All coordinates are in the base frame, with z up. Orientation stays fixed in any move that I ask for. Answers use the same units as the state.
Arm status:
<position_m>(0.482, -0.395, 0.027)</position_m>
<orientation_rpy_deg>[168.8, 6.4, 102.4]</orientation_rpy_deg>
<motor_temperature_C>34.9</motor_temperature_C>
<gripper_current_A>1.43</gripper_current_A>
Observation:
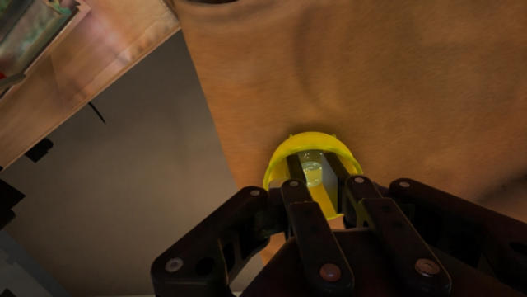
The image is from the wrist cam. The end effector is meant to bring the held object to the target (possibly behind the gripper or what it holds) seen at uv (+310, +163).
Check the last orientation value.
[168.8, 6.4, 102.4]
